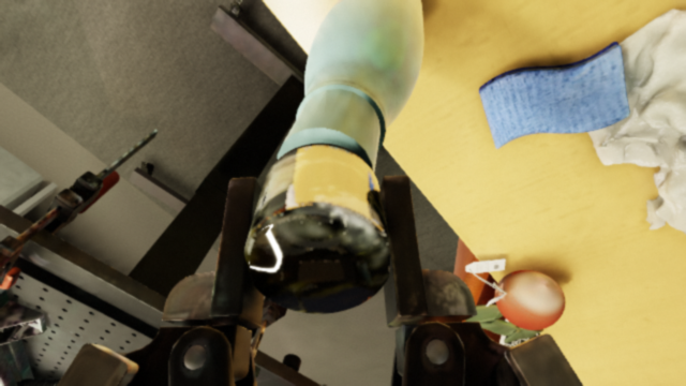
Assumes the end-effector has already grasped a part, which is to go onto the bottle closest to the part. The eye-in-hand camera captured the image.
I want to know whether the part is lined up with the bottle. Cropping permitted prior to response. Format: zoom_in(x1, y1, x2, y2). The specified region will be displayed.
zoom_in(180, 60, 430, 310)
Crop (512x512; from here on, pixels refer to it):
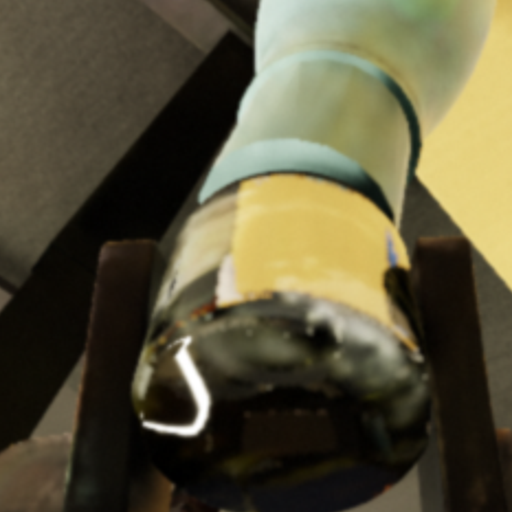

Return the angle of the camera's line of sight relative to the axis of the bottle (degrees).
36

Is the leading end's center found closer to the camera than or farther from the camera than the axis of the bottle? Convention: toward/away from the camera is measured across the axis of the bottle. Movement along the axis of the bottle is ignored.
Farther

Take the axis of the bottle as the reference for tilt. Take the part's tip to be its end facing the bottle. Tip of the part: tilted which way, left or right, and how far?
11° to the left

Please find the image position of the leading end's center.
[290, 272]

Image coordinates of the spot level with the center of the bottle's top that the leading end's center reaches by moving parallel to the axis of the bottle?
[295, 258]

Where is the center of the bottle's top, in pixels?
[295, 230]

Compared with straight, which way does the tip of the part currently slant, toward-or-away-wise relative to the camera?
Away from the camera

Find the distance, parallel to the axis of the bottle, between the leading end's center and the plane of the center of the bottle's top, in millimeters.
4 mm

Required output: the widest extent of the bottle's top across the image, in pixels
203

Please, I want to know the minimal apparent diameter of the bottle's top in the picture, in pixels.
163

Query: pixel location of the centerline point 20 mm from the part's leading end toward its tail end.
[289, 355]

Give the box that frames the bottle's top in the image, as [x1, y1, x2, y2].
[197, 139, 395, 308]
